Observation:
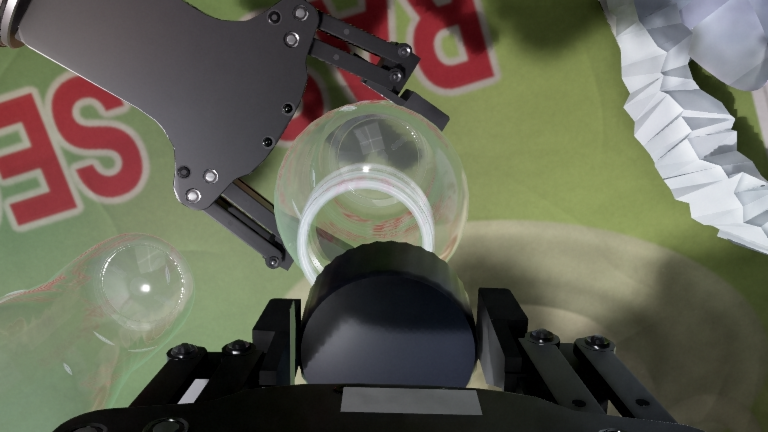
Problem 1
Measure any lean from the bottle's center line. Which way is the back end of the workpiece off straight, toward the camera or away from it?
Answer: Away from the camera, by 8°.
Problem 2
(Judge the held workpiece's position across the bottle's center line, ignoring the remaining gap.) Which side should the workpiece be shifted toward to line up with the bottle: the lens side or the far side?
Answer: the lens side
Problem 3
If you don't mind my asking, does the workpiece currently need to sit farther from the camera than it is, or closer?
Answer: closer
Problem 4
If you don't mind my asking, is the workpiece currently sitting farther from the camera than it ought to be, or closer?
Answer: farther
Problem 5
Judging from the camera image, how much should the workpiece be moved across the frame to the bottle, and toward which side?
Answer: 6.1 mm toward the left
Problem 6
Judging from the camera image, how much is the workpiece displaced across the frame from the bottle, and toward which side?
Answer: 6.1 mm toward the right
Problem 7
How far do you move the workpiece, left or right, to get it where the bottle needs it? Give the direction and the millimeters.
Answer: 6.1 mm left
